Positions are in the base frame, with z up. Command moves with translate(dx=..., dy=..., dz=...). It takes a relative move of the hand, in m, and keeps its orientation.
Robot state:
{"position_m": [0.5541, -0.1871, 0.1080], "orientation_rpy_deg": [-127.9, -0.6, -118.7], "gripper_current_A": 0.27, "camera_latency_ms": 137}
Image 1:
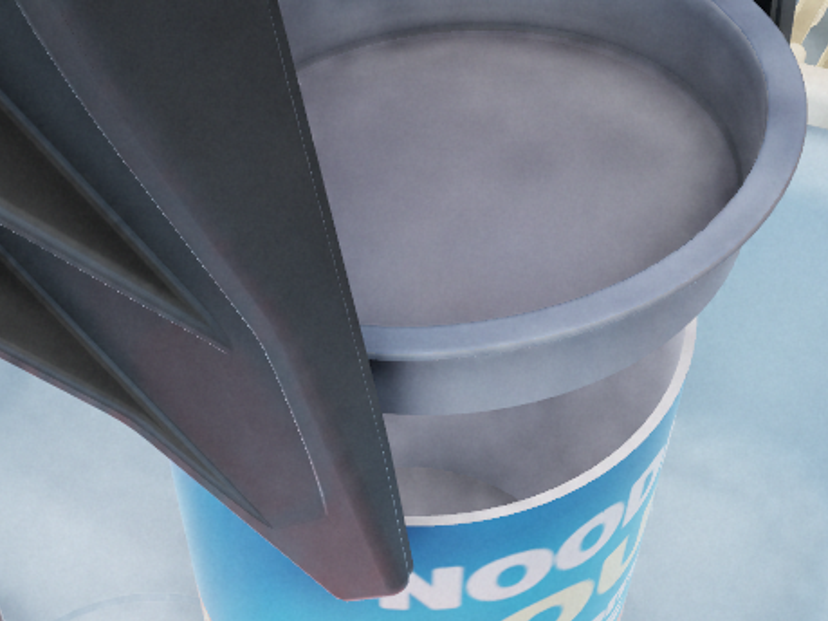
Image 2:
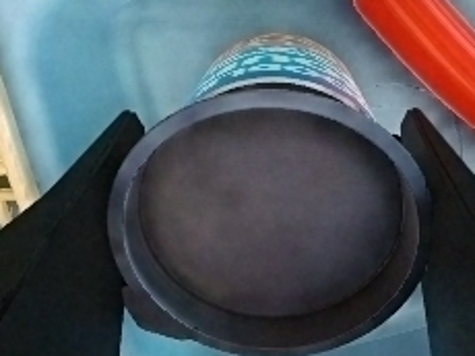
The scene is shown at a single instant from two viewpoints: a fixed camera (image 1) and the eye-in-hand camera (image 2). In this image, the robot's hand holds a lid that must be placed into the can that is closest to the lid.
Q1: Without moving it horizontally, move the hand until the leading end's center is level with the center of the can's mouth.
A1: translate(dx=0.0000, dy=0.0000, dz=-0.0161)
